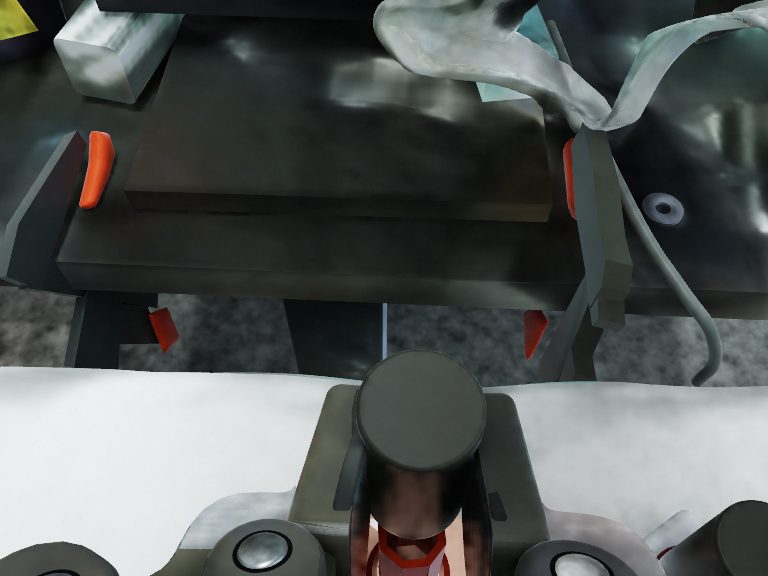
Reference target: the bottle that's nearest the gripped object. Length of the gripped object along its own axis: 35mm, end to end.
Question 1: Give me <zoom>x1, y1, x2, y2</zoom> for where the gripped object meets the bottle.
<zoom>240, 266, 550, 576</zoom>
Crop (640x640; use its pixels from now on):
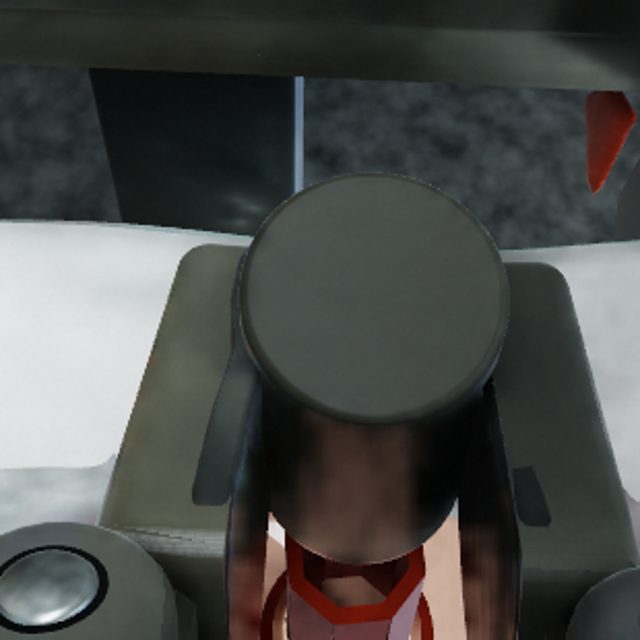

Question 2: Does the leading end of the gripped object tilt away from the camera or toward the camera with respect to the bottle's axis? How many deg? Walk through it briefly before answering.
Leading end at (359, 458)
30 mm back along its center line: (371, 317)
If it were straight, that would be at (372, 310)
The difference has a component of 7.5 px toward the camera
At about 14.43 px/mm, that's 7.5 / 14.43 = 0.5 mm
Its top leans asin(0.5 / 30) = 1° that way, so its leading end points away from the camera
Final answer: away, 1°

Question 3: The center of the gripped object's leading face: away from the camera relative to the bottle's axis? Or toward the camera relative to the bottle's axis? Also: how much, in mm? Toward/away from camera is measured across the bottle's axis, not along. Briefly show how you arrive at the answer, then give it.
Leading end at (359, 458), bottle at (355, 550)
Gap along the axis ≈ 11.8 mm
Pushed straight on, it lands at (355, 501)
Its miss has a component of 48.7 px away from the camera
Scale that way ≈ 11.54 px/mm
Offset = 48.7 / 11.54 = 4.2 mm
Final answer: away, 4.2 mm

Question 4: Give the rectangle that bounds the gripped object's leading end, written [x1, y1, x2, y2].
[257, 360, 462, 564]

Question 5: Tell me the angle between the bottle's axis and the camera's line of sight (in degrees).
15°

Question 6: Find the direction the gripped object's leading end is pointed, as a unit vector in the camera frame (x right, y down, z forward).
[0.01, 0.54, 0.84]
